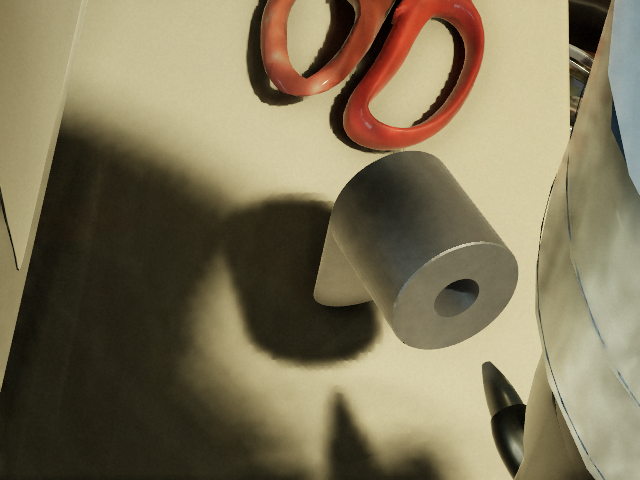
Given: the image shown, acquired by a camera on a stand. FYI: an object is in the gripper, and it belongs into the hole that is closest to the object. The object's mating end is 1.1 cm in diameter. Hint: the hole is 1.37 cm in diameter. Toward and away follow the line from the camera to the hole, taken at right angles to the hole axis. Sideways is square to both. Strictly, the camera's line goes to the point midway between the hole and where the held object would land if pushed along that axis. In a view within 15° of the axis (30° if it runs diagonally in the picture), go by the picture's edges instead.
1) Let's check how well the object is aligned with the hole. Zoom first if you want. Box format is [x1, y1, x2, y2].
[360, 240, 590, 470]
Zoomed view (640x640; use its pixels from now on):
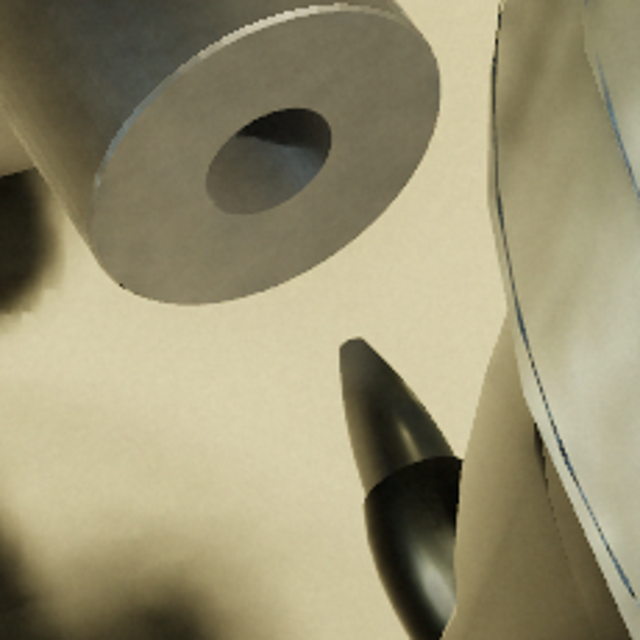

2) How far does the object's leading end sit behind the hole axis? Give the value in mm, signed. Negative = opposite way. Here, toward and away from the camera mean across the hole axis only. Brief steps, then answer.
Leading end at (350, 342), hole at (268, 162)
Gap along the axis ≈ 19.1 mm
Pushed straight in, it lands at (258, 208)
Its miss has a component of 32.5 px away from the viewer
Scale that way ≈ 6.18 px/mm
Offset = 32.5 / 6.18 = 5.3 mm
=> 5.3

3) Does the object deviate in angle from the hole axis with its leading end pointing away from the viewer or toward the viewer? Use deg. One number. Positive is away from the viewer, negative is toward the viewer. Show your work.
If it were straight, the object would be seen about 56° from end-on
It's seen about 62° from end-on
Its tail end leans 62 - 56 = 6° away from the viewer, so its leading end points toward the viewer
=> -6

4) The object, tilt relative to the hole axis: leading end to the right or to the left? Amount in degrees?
Right, 9 degrees

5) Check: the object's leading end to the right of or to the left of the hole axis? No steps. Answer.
Left

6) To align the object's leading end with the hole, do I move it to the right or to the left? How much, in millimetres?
Right, 3.4 mm

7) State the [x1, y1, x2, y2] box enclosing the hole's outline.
[205, 108, 331, 215]

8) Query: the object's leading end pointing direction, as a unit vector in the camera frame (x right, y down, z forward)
[-0.30, -0.76, 0.57]
